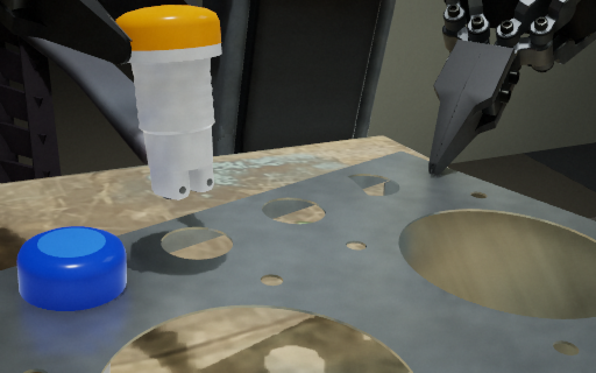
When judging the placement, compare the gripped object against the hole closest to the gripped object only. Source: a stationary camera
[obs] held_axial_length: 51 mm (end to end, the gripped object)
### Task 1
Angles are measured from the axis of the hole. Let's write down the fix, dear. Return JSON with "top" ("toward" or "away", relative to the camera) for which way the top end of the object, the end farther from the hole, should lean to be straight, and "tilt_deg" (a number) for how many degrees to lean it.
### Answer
{"top": "toward", "tilt_deg": 7}
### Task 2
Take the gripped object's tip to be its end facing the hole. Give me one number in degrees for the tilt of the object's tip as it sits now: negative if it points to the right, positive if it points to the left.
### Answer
-6°
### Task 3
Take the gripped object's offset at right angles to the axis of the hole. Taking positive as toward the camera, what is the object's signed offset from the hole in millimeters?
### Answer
+10.4 mm
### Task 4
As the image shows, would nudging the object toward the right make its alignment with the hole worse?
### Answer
No
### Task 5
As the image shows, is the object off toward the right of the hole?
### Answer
No
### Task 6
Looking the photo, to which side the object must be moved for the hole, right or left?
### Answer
Right
